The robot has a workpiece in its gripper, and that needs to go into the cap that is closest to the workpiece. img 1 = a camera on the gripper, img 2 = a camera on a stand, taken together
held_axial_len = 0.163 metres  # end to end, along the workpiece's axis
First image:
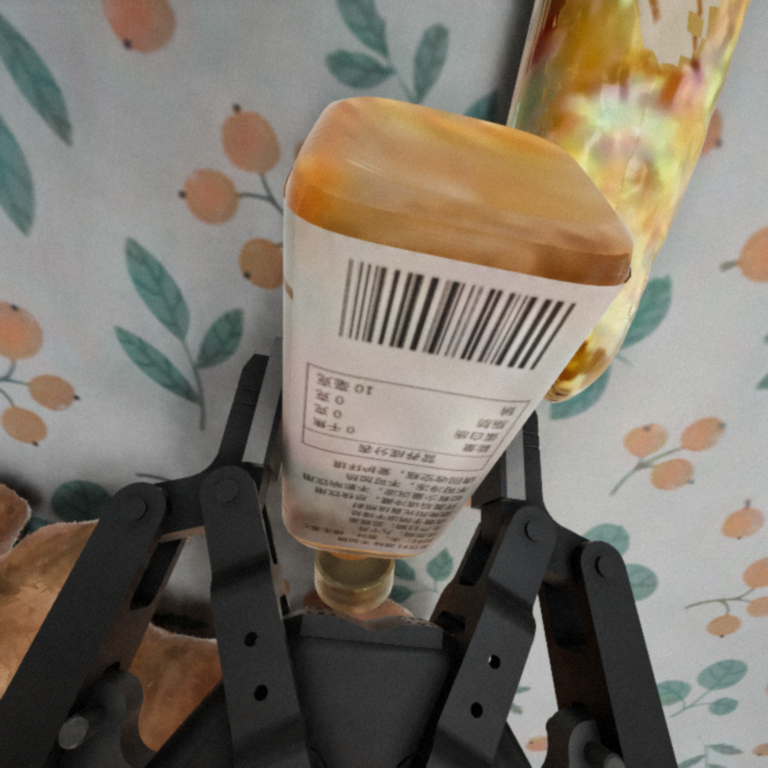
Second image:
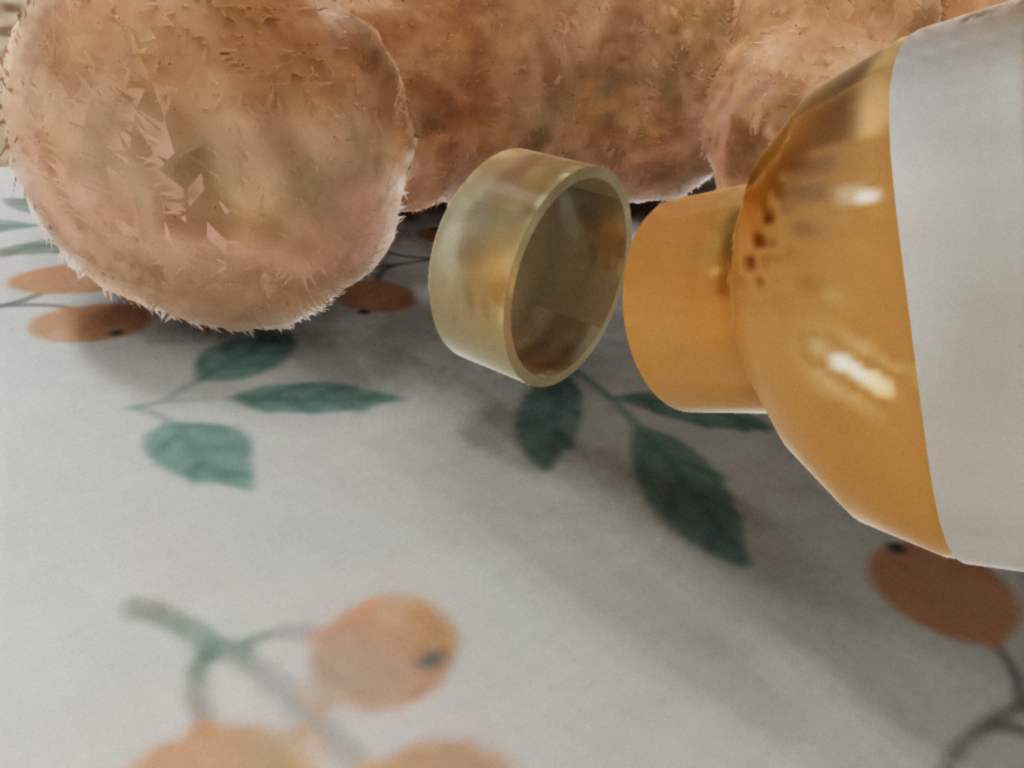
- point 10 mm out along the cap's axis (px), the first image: (356, 539)
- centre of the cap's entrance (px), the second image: (573, 280)
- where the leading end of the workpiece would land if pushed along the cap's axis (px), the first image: (350, 556)
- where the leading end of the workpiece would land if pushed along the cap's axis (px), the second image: (580, 271)
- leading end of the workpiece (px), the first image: (352, 522)
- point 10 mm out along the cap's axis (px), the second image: (621, 296)
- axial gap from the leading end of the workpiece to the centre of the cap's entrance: 22 mm
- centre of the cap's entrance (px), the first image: (355, 554)
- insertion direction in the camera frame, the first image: [-0.06, 0.92, 0.40]
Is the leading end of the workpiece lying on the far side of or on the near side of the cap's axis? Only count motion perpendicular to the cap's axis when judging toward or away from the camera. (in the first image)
near side
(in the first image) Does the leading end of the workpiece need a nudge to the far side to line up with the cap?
yes
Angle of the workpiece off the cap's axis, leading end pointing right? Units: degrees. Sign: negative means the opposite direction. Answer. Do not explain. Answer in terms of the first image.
-6
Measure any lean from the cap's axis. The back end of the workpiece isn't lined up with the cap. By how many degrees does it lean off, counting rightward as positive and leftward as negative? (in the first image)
+6°
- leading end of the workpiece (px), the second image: (690, 305)
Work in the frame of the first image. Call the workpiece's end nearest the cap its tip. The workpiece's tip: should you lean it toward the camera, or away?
toward
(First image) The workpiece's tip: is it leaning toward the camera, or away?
away
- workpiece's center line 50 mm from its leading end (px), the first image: (368, 467)
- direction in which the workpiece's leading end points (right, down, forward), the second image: [-0.68, 0.01, 0.73]
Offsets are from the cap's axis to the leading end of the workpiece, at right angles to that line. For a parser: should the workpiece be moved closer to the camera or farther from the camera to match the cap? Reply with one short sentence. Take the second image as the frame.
It should be moved closer to the camera.
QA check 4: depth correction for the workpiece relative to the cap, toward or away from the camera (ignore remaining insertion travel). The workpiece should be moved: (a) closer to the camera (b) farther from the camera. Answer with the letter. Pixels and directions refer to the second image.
a
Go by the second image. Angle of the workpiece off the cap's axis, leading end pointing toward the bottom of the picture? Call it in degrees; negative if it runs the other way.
+19
